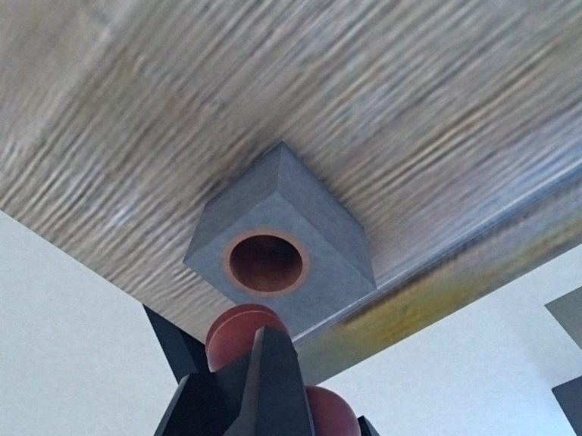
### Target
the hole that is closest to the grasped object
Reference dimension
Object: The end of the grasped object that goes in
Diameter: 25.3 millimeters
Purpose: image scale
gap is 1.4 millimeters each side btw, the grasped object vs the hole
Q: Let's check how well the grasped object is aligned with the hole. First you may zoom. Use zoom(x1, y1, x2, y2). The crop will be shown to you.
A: zoom(140, 180, 340, 380)
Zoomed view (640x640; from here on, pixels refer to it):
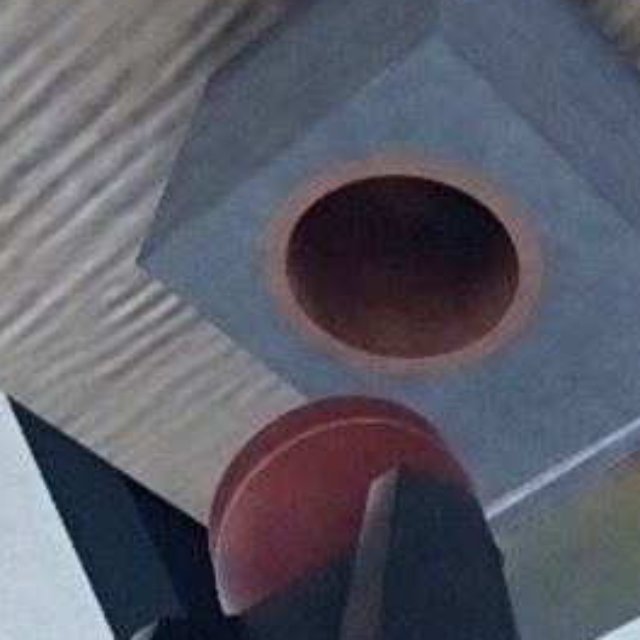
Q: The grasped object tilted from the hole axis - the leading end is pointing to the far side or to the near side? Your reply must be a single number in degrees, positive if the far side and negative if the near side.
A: 21
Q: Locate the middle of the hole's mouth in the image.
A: [402, 271]
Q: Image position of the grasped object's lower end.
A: [335, 508]
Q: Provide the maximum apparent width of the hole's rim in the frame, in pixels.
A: 234 px
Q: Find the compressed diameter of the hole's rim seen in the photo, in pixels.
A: 181 px
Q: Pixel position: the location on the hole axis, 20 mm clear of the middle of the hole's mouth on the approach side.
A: [386, 390]
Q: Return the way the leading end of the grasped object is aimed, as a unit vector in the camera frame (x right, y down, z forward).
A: [-0.33, -0.25, 0.91]
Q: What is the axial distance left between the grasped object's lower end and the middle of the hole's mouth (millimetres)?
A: 35.8 mm
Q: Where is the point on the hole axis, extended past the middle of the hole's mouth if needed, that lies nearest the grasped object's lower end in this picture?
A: [372, 505]
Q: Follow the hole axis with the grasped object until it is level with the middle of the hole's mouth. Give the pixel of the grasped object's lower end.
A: [372, 273]
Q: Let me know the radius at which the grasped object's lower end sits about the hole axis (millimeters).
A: 3.7 mm
